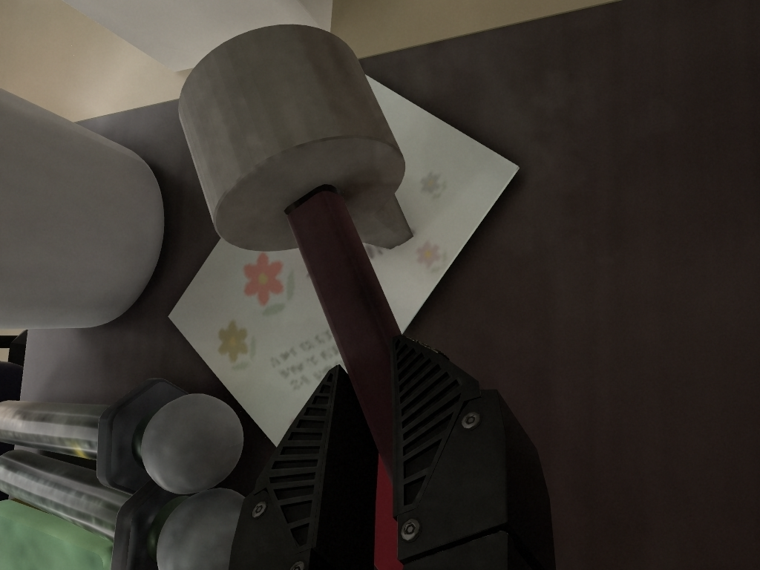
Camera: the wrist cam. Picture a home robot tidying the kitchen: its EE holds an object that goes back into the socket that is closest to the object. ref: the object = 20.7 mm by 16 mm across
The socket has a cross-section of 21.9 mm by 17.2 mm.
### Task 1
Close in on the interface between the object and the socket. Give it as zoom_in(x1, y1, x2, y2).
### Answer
zoom_in(130, 110, 410, 390)
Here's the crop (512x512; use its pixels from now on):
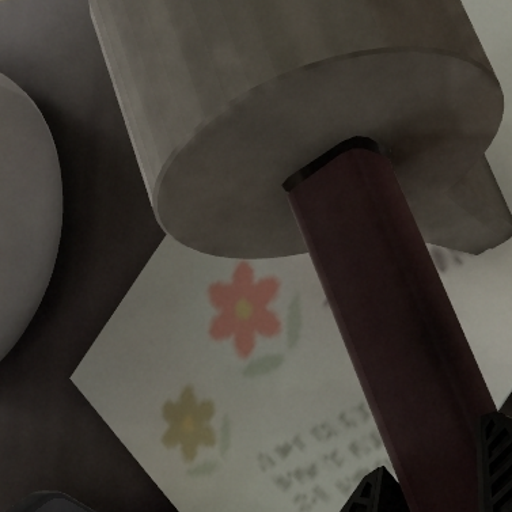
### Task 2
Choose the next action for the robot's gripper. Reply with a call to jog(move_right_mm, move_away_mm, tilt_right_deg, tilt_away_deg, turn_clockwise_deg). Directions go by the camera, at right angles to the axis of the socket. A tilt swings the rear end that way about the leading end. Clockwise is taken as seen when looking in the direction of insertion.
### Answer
jog(0.5, 0.4, -1, -1, 5)
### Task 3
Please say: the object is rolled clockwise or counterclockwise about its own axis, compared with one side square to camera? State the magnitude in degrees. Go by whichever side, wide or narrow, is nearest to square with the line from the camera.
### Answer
Counterclockwise, 29°
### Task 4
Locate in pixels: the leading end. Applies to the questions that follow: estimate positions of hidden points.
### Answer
(339, 179)
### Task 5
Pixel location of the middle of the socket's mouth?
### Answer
(337, 170)
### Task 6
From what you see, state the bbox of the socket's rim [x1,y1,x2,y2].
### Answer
[282, 135, 392, 201]
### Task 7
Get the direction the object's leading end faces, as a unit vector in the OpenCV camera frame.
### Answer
[-0.38, -0.89, 0.25]
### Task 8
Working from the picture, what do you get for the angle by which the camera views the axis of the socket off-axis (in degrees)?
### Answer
62°
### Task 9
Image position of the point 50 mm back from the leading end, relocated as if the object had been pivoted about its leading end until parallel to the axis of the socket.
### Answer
(424, 395)
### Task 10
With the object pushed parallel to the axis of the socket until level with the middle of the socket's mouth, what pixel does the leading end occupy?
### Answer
(335, 170)
